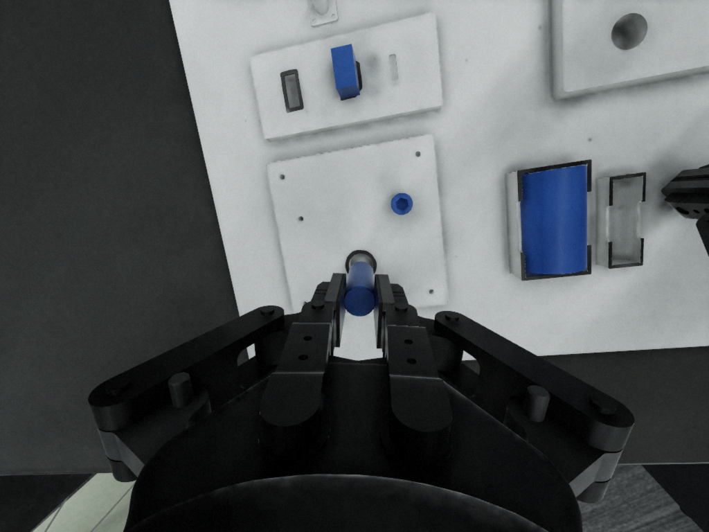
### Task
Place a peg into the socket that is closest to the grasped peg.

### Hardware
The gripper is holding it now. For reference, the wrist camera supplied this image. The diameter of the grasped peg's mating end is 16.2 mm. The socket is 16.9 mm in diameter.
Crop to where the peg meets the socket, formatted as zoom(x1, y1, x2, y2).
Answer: zoom(330, 230, 430, 330)
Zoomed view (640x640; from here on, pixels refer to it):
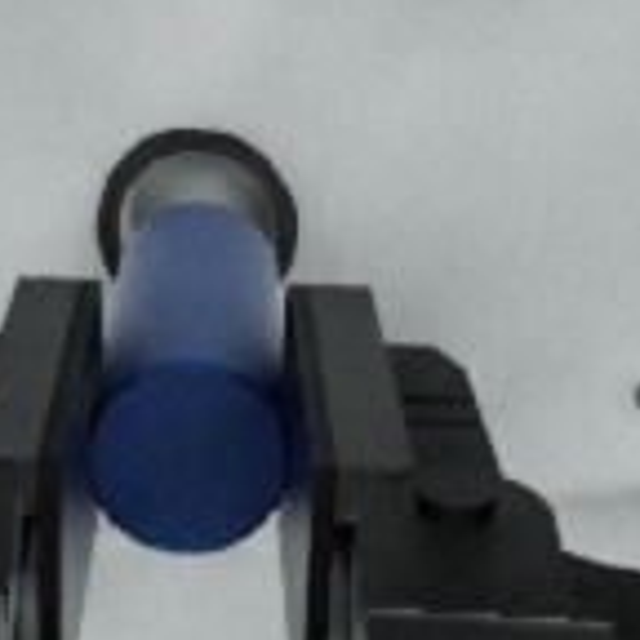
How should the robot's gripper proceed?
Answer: Tilt the peg's back end 6° left and 3° up in the image, pivoting on its leading end. Shift the peg 2 mm left and 2 mm up in the image. Then guide it straight in.
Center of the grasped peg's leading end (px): (198, 278)
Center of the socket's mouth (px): (197, 229)
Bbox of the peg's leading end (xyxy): [119, 200, 277, 353]
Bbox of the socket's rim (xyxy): [118, 152, 275, 306]
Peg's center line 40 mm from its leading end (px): (189, 412)
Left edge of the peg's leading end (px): (118, 277)
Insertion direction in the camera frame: [0.14, -0.20, 0.97]
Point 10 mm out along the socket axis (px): (186, 248)
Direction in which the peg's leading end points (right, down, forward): [0.04, -0.25, 0.97]
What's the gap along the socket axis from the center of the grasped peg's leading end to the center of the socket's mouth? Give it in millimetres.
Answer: Can't tell exactly when looking along the axis: probably 2 to 23 mm. A side view would help.
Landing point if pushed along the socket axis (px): (211, 251)
